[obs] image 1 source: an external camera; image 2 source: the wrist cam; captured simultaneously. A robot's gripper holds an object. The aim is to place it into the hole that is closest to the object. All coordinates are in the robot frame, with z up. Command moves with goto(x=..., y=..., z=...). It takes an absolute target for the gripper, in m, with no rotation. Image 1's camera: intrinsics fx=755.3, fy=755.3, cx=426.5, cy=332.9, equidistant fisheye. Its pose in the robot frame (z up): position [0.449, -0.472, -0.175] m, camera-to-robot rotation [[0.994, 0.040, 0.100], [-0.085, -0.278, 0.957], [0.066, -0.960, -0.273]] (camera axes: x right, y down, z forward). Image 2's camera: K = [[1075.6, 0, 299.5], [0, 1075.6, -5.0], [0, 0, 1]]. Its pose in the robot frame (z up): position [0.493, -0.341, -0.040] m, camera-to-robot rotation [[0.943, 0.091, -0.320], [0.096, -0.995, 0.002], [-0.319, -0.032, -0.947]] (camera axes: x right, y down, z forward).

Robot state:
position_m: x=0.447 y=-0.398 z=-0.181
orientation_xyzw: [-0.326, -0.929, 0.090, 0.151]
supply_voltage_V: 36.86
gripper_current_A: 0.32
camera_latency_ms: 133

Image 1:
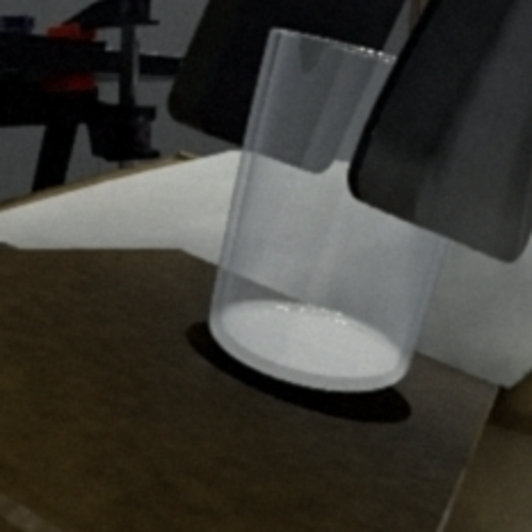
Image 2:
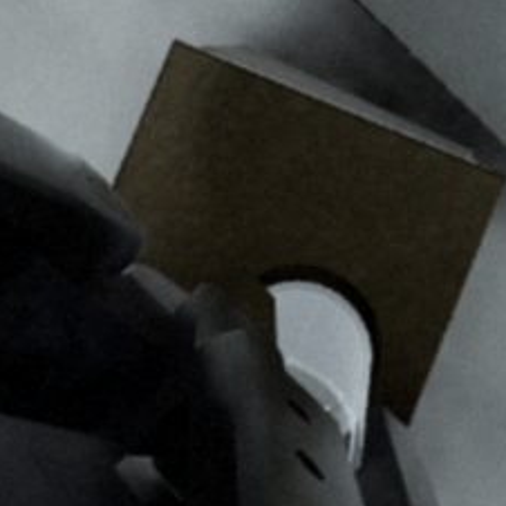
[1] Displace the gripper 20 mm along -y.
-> goto(x=0.447, y=-0.418, z=-0.181)

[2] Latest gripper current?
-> 0.32 A

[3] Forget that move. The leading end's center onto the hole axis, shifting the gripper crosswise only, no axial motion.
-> goto(x=0.447, y=-0.398, z=-0.181)
